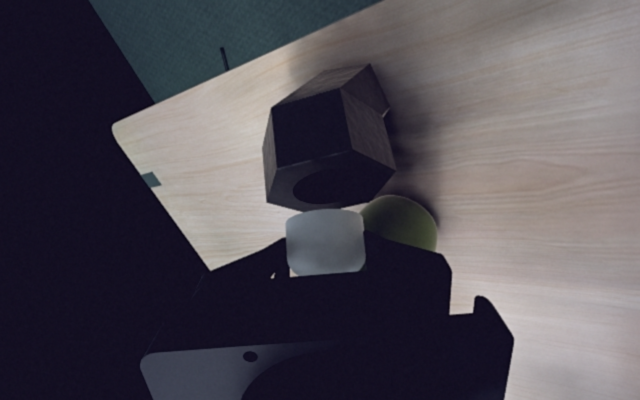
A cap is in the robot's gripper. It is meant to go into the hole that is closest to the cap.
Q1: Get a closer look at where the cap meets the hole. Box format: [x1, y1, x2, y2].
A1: [250, 140, 420, 310]
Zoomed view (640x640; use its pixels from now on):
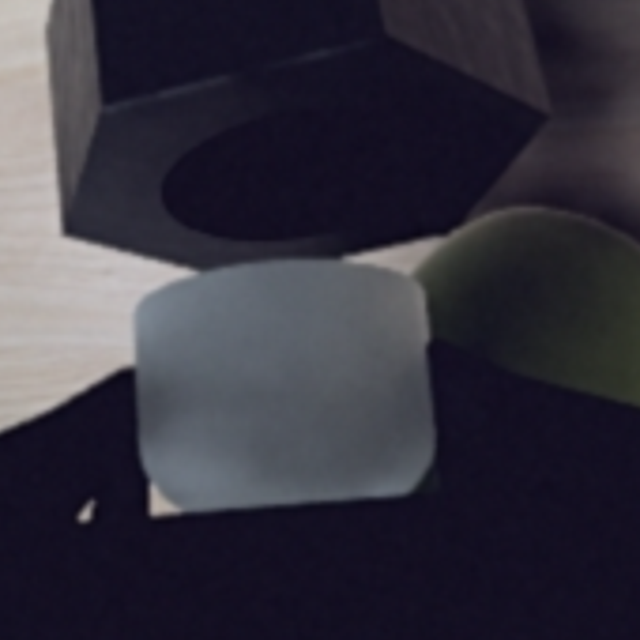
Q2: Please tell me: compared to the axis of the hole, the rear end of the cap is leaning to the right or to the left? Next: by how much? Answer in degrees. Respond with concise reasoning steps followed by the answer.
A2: Leading end at [278, 307]
20 mm back along its center line: [287, 439]
If it were straight, that would be at [298, 436]
The difference has a component of 11.8 px to the left
At about 6.96 px/mm, that's 11.8 / 6.96 = 1.7 mm
Its rear end leans asin(1.7 / 20) = 5° that way, so its leading end points to the right
Answer: 5 degrees left
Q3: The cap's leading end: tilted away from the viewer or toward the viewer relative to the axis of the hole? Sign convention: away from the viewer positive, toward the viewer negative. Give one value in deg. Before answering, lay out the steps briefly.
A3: If it were straight, the cap would be seen about 69° from end-on
It's seen about 72° from end-on
Its rear end leans 72 - 69 = 3° away from the viewer, so its leading end points toward the viewer
Answer: -3
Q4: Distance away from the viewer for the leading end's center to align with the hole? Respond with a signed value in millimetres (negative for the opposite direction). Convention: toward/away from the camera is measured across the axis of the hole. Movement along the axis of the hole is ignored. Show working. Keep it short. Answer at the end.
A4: Leading end at [278, 307], hole at [299, 181]
Gap along the axis ≈ 24.2 mm
Pushed straight in, it lands at [257, 165]
Its miss has a component of 22.3 px toward the viewer
Scale that way ≈ 2.85 px/mm
Offset = 22.3 / 2.85 = 7.8 mm
Answer: +7.8
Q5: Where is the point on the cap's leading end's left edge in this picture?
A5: [134, 318]
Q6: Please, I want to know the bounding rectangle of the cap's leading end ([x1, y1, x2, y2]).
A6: [133, 257, 423, 348]
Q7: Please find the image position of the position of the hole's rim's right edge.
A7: [437, 159]
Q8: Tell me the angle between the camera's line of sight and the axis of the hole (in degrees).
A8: 63
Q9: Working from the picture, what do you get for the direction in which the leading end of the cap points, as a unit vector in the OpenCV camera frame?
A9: [-0.06, -0.93, 0.36]
